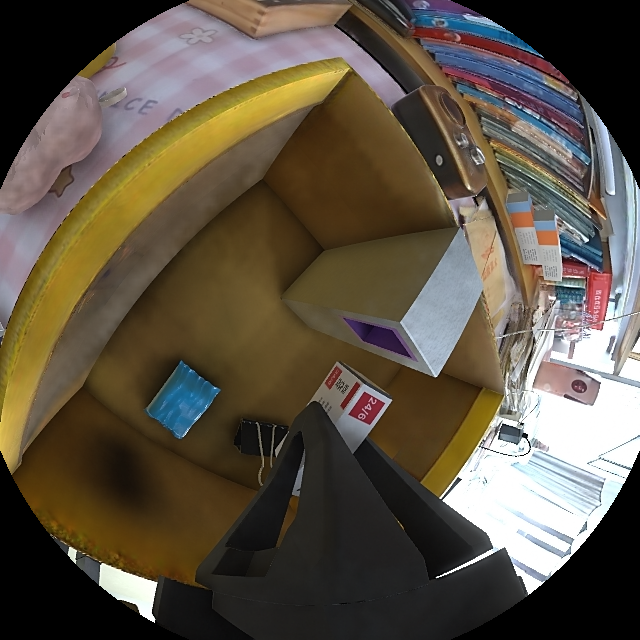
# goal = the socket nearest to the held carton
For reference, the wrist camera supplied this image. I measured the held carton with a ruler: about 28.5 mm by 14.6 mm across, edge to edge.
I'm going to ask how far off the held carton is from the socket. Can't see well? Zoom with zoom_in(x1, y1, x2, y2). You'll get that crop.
zoom_in(260, 260, 480, 480)
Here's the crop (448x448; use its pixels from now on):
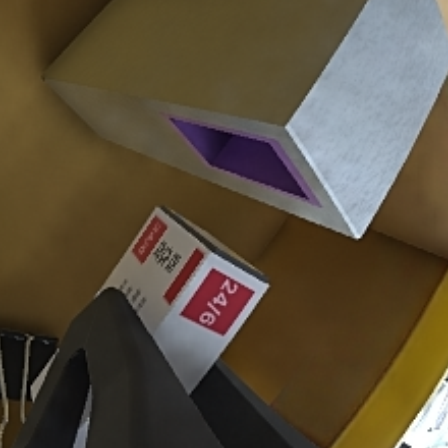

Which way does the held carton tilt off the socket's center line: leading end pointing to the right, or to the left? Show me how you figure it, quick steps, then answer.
Leading end at (211, 238)
30 mm back along its center line: (126, 358)
If it were straight, that would be at (113, 357)
The difference has a component of 11.5 px to the right
At about 5.01 px/mm, that's 11.5 / 5.01 = 2.3 mm
Its rear end leans asin(2.3 / 30) = 4° that way, so its leading end points to the left
Answer: Left

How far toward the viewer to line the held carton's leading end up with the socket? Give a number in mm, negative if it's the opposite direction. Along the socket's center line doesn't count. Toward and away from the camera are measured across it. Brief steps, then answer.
Leading end at (211, 238), socket at (234, 155)
Gap along the axis ≈ 15.3 mm
Pushed straight in, it lands at (256, 178)
Its miss has a component of 4.9 px away from the viewer
Scale that way ≈ 1.47 px/mm
Offset = 4.9 / 1.47 = 3.3 mm
Answer: 3.3

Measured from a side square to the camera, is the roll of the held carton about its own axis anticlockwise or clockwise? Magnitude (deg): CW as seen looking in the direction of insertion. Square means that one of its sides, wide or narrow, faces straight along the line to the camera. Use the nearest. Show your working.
Across its leading end, its midline runs from (183, 221) to (237, 254)
Square to the camera, that would run from (180, 218) to (242, 258)
So it's rolled about 31° clockwise
Answer: Clockwise, 31°

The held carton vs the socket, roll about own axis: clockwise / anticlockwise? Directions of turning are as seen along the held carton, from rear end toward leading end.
Anticlockwise

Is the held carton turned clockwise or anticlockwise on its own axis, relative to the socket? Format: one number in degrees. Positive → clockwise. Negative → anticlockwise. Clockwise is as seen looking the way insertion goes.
-12

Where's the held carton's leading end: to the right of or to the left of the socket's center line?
Right

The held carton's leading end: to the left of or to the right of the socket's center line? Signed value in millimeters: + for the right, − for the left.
6.1

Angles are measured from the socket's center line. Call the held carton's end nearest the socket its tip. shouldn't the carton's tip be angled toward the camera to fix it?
no

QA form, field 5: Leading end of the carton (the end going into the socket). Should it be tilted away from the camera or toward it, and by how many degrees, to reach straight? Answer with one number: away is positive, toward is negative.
10°

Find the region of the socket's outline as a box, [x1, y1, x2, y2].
[168, 117, 309, 200]

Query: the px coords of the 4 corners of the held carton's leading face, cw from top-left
(159, 202), (208, 233), (273, 280), (214, 245)

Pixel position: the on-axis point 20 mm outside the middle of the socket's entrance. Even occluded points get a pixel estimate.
(172, 236)

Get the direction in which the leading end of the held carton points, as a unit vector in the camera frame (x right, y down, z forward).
[0.55, -0.83, 0.05]
